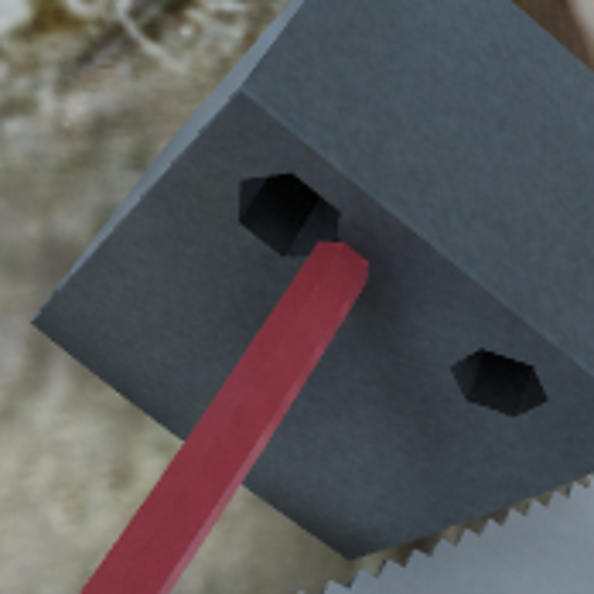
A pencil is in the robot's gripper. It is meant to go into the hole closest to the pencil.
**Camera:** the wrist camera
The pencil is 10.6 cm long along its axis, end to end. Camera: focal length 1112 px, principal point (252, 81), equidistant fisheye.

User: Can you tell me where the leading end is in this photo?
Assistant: (342, 261)
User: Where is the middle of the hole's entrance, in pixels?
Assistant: (287, 217)
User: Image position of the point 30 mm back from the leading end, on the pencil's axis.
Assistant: (172, 523)
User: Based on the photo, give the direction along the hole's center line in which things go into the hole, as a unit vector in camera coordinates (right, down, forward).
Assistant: [0.43, -0.58, 0.69]
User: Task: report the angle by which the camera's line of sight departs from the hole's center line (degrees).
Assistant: 51 degrees
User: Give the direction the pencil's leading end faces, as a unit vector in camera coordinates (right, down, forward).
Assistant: [0.49, -0.62, 0.61]
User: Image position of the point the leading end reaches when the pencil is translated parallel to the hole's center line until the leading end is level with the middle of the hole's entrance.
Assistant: (348, 250)
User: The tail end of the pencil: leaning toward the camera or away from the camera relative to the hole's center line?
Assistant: Away
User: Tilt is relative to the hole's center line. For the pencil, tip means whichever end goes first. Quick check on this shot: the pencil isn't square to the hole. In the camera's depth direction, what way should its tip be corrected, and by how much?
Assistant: Away from the camera, 6°
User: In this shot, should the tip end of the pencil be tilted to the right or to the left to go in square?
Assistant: It should be tilted to the left.
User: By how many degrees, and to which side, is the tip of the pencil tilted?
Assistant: 3° to the right
